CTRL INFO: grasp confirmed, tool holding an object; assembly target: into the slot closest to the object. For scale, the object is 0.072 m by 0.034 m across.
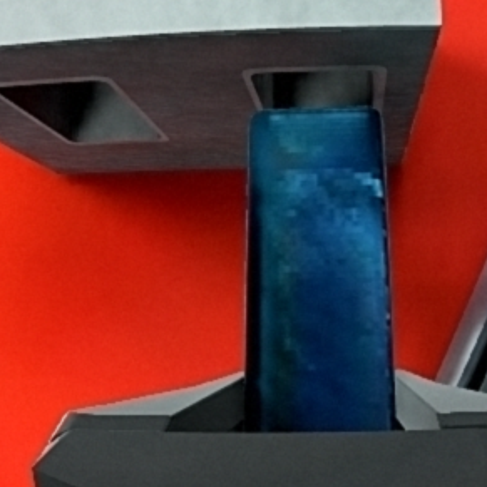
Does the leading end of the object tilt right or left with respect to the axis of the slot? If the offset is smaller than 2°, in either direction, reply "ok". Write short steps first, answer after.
Leading end at x=320, y=164
50 mm back along its center line: x=323, y=332
If it were straight, that would be at x=322, y=338
The difference has a component of 0.4 px right
At about 3.63 px/mm, that's 0.4 / 3.63 = 0.1 mm
Its rear end leans asin(0.1 / 50) = 0° that way
Answer: ok

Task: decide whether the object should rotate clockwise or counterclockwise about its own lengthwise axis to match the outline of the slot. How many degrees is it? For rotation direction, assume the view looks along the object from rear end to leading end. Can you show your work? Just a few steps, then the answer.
Across its leading end, its midline runs from x=265, y=166 to x=376, y=162
Matched to the slot, that would run from x=265, y=166 to x=376, y=162
So it's rolled about 0°
Answer: 0°

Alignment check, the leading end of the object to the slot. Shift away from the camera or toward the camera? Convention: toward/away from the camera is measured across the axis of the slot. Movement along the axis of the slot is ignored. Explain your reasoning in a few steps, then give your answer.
Leading end at x=320, y=164, slot at x=319, y=107
Gap along the axis ≈ 20.6 mm
Pushed straight in, it lands at x=319, y=95
Its miss has a component of 11.3 px toward the camera
Scale that way ≈ 0.89 px/mm
Offset = 11.3 / 0.89 = 12.7 mm
Answer: Away

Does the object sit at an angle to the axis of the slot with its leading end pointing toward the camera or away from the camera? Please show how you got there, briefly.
If it were straight, the object would be seen about 79° from end-on
It's seen about 64° from end-on
Its rear end leans 79 - 64 = 15° toward the camera, so its leading end points away from the camera
Answer: Away

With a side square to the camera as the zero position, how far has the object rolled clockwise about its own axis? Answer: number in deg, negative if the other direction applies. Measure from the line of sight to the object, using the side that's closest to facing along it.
-2

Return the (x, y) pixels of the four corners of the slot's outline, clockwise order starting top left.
x=248, y=73, x=379, y=69, x=373, y=133, x=274, y=135

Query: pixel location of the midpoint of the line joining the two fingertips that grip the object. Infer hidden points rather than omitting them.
x=322, y=395

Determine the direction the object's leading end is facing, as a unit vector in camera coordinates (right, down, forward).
[-0.01, -0.93, 0.36]

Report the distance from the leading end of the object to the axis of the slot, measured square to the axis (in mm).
12.6 mm
